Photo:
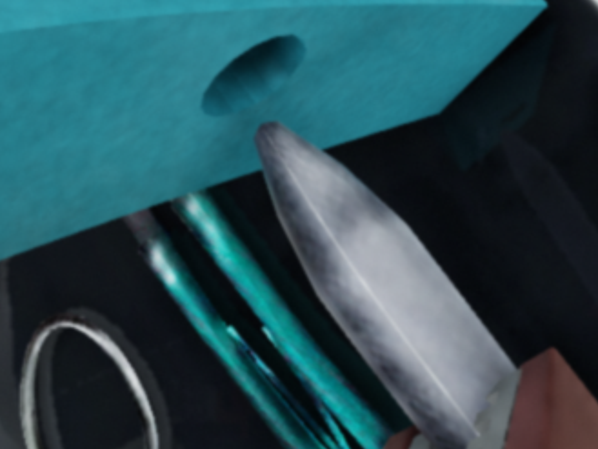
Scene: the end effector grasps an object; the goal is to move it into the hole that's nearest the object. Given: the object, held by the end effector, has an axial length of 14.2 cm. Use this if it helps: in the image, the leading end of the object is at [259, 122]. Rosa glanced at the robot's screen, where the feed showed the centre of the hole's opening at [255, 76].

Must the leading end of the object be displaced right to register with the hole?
yes
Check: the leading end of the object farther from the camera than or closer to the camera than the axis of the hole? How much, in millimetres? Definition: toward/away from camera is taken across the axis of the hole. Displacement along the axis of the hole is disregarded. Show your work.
Leading end at [259, 122], hole at [255, 76]
Gap along the axis ≈ 1.7 mm
Pushed straight in, it lands at [250, 109]
Its miss has a component of 22.9 px farther from the camera
Scale that way ≈ 4.11 px/mm
Offset = 22.9 / 4.11 = 5.6 mm
Answer: farther, 5.6 mm
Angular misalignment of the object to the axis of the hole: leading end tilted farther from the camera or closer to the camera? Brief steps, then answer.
If it were straight, the object would be seen about 70° from end-on
It's seen about 77° from end-on
Its back end leans 77 - 70 = 7° farther from the camera, so its leading end points closer to the camera
Answer: closer
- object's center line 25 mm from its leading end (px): [419, 333]
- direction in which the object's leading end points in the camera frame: [-0.61, -0.80, 0.00]
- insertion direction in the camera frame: [-0.61, -0.78, 0.13]
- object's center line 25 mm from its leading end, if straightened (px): [422, 335]
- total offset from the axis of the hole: 6.0 mm
